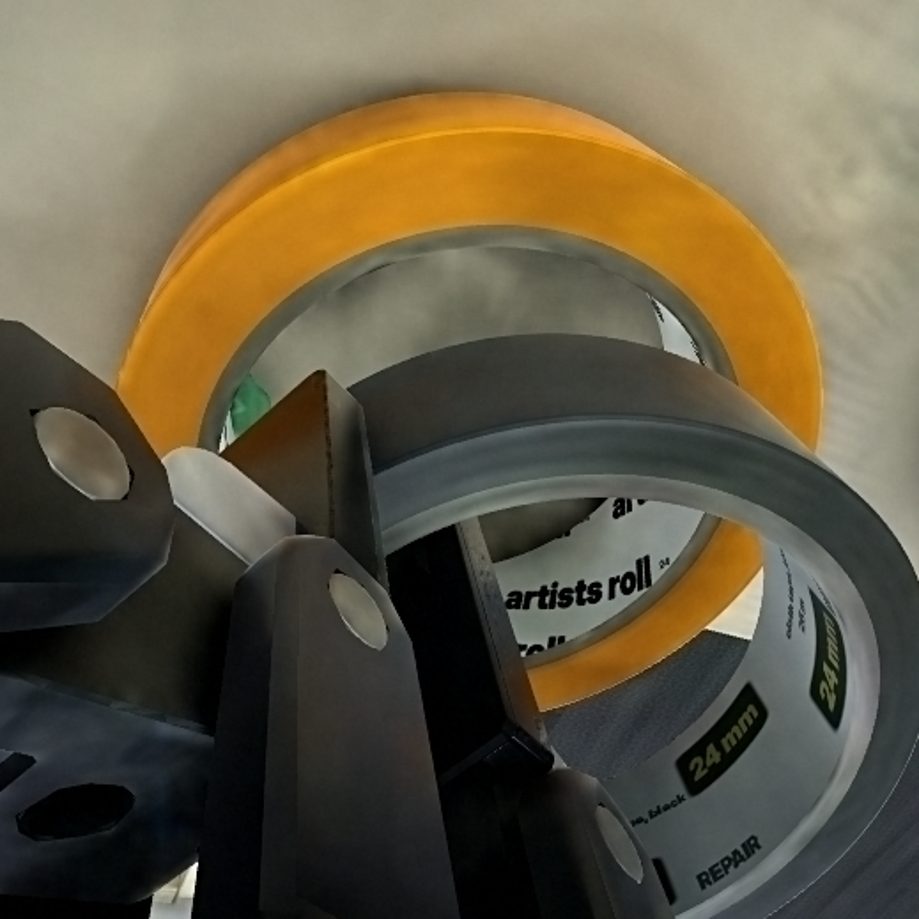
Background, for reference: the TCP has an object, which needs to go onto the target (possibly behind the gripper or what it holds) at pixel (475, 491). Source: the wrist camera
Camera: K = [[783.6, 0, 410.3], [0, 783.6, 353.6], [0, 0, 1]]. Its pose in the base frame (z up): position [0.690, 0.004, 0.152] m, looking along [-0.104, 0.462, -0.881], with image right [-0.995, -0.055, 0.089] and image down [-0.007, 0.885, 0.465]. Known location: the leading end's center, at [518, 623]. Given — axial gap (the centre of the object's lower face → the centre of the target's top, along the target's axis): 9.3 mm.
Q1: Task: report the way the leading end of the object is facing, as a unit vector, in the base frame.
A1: [-0.01, 0.09, -1.00]

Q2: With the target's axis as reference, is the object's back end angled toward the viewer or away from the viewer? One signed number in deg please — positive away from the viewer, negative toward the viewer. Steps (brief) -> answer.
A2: If it were straight, the object would be seen about 48° from end-on
It's seen about 43° from end-on
Its back end leans 48 - 43 = 5° toward the viewer, so its leading end points away from the viewer
Answer: -5

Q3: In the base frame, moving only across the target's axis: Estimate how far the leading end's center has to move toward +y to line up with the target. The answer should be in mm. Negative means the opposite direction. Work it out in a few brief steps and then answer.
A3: Move to the right ≈ -1.1 mm, along [-0.95, -0.30, 0.00]
Move away from the viewer ≈ -18.9 mm, along [-0.30, 0.95, 0.00]
y: -1.1 × -0.3 + -18.9 × 0.95 = -17.6 mm
Answer: -17.6

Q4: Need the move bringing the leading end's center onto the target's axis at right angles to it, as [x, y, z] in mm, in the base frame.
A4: [6.7, -17.7, 0.0]

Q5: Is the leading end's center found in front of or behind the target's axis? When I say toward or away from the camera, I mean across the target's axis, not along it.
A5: behind

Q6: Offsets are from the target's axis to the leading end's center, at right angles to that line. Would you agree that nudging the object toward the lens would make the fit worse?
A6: No

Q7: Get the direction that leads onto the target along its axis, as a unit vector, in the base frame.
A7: [0.00, 0.00, -1.00]
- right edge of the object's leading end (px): [826, 542]
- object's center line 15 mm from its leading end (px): [541, 702]
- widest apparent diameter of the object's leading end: 632 px
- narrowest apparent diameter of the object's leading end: 498 px
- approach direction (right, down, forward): [-0.09, -0.47, 0.88]
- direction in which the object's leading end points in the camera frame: [-0.08, -0.38, 0.92]
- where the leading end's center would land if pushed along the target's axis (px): [506, 579]
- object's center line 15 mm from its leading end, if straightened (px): [541, 709]
